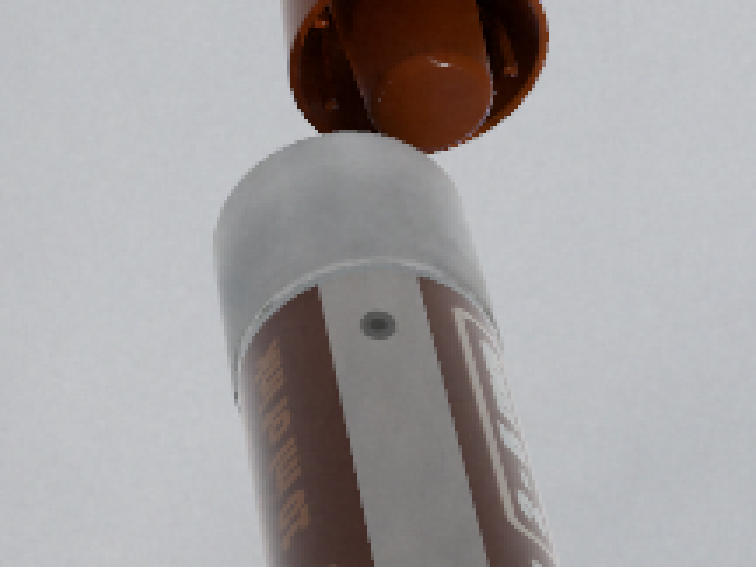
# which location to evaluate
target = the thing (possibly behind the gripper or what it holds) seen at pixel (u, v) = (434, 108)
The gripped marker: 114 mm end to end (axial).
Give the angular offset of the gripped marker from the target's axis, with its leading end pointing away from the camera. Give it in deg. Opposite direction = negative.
10
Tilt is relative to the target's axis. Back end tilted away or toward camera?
toward
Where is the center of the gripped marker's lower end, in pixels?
[339, 239]
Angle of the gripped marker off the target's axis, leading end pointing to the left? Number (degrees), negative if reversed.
-1
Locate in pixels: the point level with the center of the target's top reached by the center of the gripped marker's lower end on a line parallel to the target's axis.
[326, 183]
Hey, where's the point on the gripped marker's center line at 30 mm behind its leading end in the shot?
[396, 502]
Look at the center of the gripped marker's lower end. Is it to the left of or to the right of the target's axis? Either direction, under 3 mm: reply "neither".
Left
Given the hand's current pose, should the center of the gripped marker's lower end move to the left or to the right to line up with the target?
Right
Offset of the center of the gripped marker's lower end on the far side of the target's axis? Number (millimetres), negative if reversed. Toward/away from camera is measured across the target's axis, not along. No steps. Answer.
4.2
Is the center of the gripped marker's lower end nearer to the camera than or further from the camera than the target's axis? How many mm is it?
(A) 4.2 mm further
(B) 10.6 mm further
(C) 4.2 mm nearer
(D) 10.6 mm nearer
A
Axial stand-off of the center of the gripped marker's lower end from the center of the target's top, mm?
5.9 mm
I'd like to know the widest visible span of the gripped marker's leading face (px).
258 px
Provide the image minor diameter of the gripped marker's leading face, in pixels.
213 px
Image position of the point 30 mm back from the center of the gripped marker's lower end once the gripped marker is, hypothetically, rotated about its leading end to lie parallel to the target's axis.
[417, 557]
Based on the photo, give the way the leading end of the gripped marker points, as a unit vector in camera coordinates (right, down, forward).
[-0.04, -0.60, 0.80]
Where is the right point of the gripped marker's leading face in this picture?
[465, 206]
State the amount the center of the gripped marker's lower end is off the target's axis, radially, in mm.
9.6 mm
